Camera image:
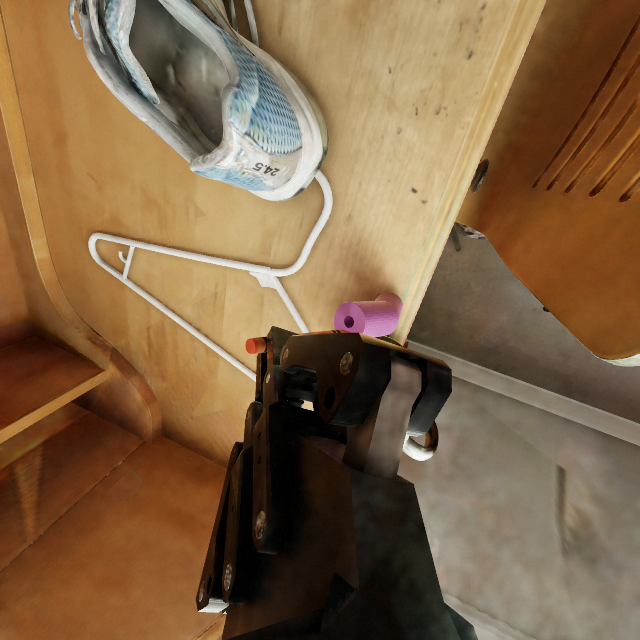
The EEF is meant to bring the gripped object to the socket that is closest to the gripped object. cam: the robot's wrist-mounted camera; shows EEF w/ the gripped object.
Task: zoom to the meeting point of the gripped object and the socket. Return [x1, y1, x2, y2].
[300, 270, 400, 370]
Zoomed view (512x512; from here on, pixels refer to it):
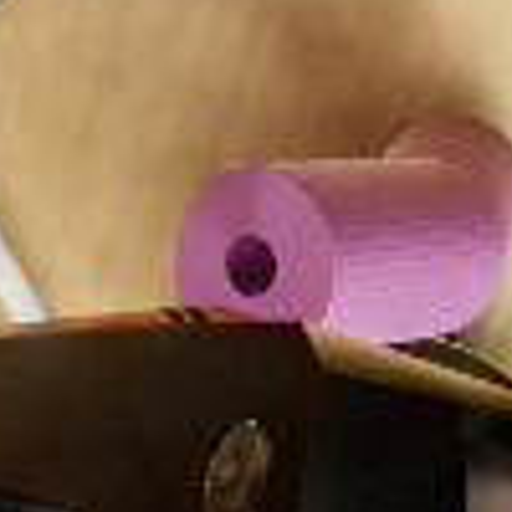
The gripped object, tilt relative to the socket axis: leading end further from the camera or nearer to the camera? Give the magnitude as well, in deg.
Unclear from this view: somewhere between 4° nearer and 31° further. A closer look or another angle would help.
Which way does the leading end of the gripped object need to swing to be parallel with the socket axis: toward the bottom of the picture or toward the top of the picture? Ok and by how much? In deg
Can't tell exactly from this view: probably between 8° up and 26° down. A closer look or another angle would help.
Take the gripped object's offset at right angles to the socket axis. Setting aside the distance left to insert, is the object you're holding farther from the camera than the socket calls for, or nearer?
Nearer
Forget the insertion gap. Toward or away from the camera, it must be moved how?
Away from the camera
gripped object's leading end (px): [258, 328]
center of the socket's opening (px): [250, 265]
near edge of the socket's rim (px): [276, 261]
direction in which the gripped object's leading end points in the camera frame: [0.64, -0.03, 0.77]
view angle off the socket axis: 37°
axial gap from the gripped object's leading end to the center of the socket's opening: 0.36 cm
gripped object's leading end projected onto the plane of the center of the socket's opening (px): [273, 326]
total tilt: 3°
